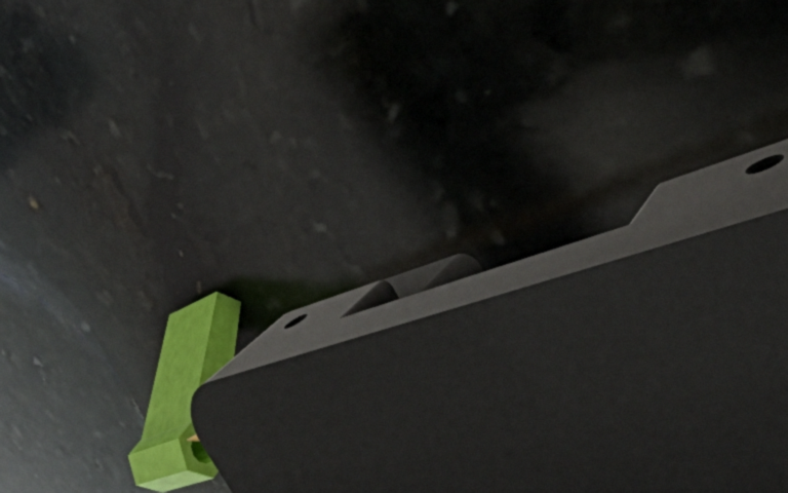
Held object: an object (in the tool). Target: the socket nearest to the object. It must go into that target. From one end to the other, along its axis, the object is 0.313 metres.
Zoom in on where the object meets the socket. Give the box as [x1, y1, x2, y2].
[90, 363, 220, 493]
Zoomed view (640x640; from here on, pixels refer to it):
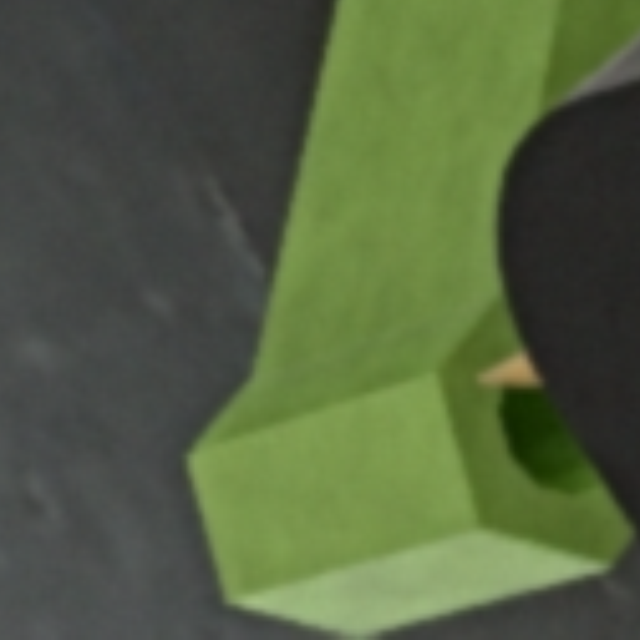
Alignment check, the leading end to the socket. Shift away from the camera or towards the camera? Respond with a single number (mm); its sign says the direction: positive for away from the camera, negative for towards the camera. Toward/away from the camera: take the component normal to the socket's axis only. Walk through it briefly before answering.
Leading end at (481, 379), socket at (568, 413)
Gap along the axis ≈ 1.0 mm
Pushed straight in, it lands at (471, 382)
Its miss has a component of 84.6 px towards the camera
Scale that way ≈ 14.29 px/mm
Offset = 84.6 / 14.29 = 5.9 mm
So: 5.9
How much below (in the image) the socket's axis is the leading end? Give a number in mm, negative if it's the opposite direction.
-3.5
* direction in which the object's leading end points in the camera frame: [-0.71, 0.27, 0.65]
